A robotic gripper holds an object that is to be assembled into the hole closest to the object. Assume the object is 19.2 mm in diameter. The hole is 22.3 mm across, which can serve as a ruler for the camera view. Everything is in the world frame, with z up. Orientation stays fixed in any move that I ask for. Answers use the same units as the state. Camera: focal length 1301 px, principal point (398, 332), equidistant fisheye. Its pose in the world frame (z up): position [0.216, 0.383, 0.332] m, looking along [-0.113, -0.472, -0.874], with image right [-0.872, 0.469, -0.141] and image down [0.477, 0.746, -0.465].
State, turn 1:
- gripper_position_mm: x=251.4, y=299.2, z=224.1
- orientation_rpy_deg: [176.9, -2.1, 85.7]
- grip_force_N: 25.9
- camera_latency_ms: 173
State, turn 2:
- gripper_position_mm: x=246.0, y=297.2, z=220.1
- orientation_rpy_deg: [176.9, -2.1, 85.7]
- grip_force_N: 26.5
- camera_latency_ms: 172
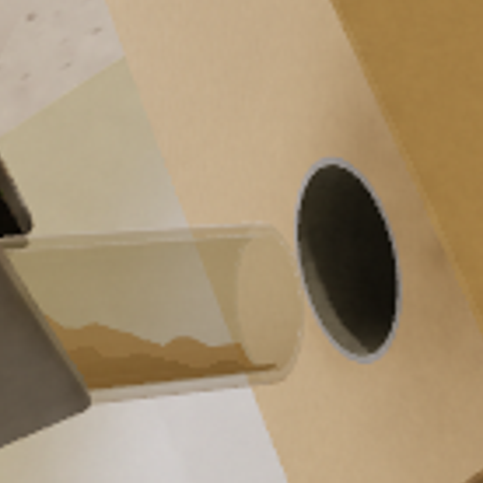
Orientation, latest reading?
[176.9, -2.1, 85.7]

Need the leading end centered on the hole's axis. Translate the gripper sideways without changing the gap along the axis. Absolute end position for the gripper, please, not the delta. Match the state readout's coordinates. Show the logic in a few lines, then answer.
Now at x=246.0, y=297.2, z=220.1
Move by x=-4.2, y=3.2, z=8.0
x: 246.0 - 4.2 = 241.8
y: 297.2 + 3.2 = 300.4
z: 220.1 + 8.0 = 228.1
So: x=241.8, y=300.4, z=228.1

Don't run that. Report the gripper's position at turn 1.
x=251.4, y=299.2, z=224.1

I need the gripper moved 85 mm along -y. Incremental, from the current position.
x=0.0, y=-85.0, z=0.0
